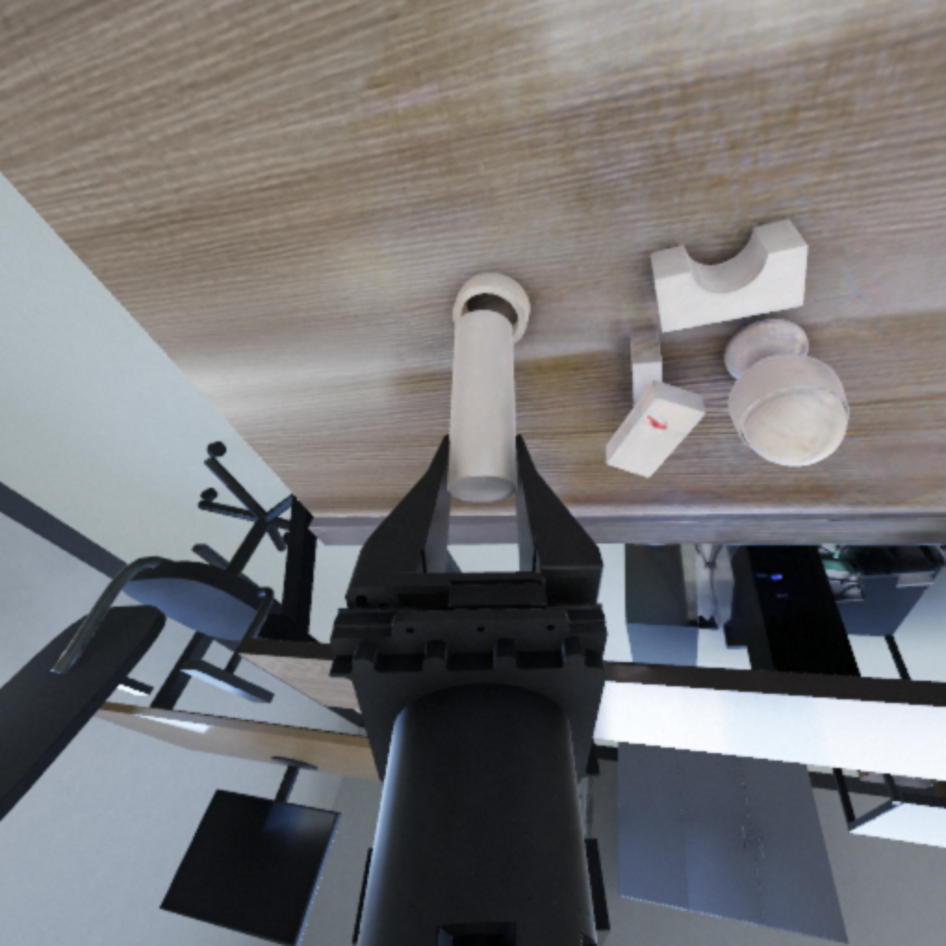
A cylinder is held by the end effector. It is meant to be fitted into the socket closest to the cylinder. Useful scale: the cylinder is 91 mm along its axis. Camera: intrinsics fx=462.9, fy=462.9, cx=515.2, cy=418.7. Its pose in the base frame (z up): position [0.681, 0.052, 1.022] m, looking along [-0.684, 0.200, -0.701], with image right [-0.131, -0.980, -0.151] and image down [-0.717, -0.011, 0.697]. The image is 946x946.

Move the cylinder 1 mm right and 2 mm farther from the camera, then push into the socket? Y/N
No. Swing the cylinder's tail end 14.1 degrees left and 9.8 degrees closer to the camera, pivoting on its leading end. Then make that move, and slide it straight in.
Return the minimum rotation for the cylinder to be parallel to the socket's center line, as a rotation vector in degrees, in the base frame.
[-8, 15, 0]
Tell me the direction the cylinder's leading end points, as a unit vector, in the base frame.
[0.26, 0.15, -0.96]
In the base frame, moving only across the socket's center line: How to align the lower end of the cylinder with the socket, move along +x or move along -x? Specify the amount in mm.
-x, 2 mm
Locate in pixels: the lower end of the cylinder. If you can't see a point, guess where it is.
(483, 330)
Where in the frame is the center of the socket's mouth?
(489, 319)
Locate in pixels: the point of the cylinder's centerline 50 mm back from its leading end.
(483, 409)
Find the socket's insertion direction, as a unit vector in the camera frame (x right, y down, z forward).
[0.15, -0.70, 0.70]
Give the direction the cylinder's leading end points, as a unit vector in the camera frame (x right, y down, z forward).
[-0.03, -0.85, 0.52]
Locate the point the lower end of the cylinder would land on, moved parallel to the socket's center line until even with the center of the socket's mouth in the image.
(488, 316)
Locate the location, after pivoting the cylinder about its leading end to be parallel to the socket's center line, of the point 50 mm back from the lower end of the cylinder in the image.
(462, 392)
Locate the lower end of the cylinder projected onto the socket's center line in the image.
(484, 333)
